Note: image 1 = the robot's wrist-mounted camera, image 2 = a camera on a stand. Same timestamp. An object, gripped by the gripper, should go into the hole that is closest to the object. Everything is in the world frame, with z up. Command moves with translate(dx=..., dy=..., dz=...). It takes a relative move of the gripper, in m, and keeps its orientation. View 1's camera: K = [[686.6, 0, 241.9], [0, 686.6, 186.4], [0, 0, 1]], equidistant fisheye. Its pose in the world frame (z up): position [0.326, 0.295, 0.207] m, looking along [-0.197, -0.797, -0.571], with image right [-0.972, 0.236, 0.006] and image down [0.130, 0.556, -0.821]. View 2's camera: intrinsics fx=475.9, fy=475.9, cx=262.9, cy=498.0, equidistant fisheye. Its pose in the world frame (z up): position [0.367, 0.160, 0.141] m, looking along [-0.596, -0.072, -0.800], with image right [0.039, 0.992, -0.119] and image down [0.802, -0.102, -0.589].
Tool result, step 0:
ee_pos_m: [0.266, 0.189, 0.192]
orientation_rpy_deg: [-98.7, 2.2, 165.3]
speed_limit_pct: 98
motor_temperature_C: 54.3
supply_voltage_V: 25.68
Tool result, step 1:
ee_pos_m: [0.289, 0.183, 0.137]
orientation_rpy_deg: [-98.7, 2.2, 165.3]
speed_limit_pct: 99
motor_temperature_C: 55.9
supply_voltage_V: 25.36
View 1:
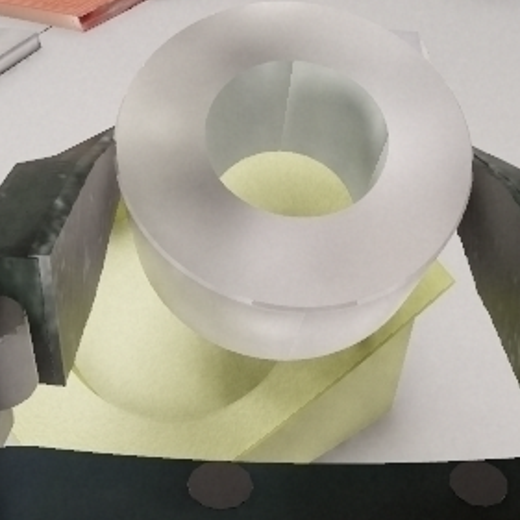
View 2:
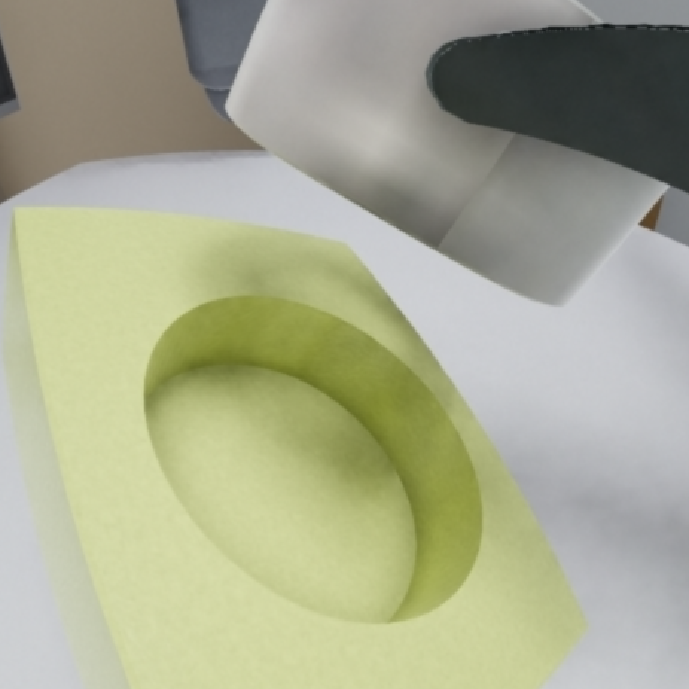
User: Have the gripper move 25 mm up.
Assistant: translate(dx=0.000, dy=0.000, dz=0.025)
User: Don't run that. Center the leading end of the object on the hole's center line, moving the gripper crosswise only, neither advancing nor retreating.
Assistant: translate(dx=0.026, dy=0.002, dz=-0.004)
